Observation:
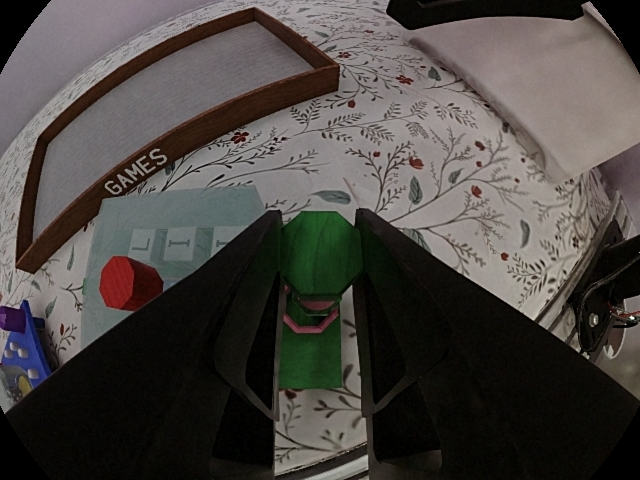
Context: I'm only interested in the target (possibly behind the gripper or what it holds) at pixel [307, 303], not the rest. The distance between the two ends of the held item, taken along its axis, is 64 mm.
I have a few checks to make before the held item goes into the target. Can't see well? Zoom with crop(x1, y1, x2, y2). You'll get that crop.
crop(250, 240, 390, 380)
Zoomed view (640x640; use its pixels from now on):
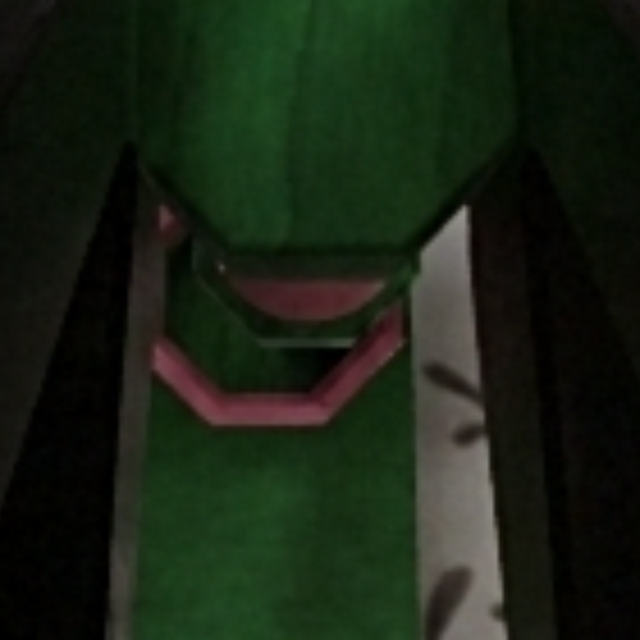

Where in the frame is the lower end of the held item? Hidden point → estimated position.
[306, 245]

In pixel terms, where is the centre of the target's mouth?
[264, 289]

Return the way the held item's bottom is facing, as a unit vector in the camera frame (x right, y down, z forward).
[-0.02, 0.37, 0.93]

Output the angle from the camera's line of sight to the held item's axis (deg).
9°

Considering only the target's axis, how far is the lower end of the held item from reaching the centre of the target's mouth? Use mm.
Hard to tell when looking along the axis: about 0 to 15 mm. A side view would help.

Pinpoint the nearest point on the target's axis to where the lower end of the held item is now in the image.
[259, 281]

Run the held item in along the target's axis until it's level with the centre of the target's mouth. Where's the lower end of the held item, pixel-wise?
[306, 256]

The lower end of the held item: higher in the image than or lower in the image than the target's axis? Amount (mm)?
higher, 3.9 mm

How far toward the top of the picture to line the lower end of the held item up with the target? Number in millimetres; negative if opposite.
-3.9

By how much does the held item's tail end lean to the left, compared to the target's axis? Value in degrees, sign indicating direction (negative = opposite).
0

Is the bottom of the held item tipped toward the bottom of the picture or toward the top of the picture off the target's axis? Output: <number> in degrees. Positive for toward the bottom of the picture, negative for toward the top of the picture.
4

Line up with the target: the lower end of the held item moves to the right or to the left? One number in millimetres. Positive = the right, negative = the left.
-5.0

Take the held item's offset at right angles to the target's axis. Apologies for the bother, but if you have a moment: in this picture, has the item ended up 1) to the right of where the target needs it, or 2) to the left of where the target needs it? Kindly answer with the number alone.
1

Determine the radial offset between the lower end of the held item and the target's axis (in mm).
6.3 mm
